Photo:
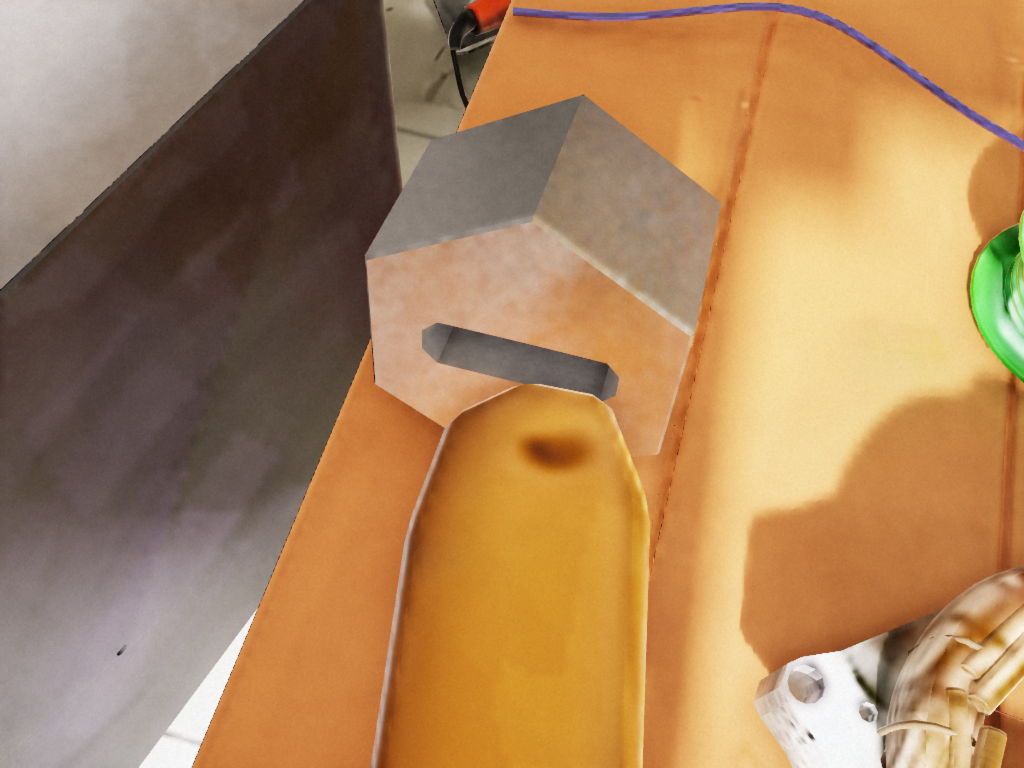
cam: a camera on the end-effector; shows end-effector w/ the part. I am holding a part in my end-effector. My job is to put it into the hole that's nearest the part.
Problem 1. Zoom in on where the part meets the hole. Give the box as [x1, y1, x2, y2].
[230, 130, 860, 760]
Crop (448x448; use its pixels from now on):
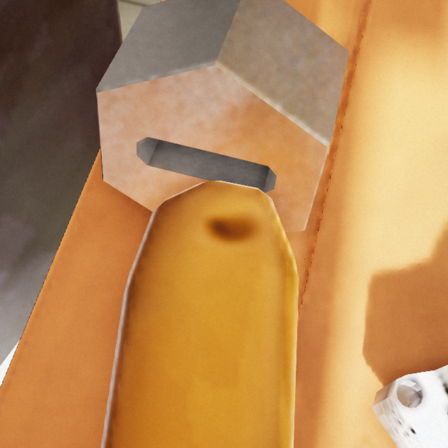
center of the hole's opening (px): (205, 165)
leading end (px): (225, 186)
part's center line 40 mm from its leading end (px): (199, 404)
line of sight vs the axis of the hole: 49°
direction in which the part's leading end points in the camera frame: [0.11, -0.74, 0.66]
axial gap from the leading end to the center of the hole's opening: 6.6 mm
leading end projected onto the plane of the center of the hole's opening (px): (234, 160)
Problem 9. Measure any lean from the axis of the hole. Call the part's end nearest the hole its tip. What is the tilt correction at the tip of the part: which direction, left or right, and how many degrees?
Right, 9°
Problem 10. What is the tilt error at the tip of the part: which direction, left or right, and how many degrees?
Left, 9°
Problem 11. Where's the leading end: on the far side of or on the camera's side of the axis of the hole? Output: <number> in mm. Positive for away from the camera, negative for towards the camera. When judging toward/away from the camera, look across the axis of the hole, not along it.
-4.0
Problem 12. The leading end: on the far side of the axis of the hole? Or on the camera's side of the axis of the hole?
camera's side
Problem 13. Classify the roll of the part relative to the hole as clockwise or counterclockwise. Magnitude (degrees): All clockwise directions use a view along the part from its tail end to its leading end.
counterclockwise, 9°
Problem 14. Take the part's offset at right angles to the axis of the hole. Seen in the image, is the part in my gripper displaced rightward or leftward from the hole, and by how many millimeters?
Rightward, 4.8 mm
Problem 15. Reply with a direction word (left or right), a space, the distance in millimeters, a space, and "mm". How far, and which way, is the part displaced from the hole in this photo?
right 4.8 mm
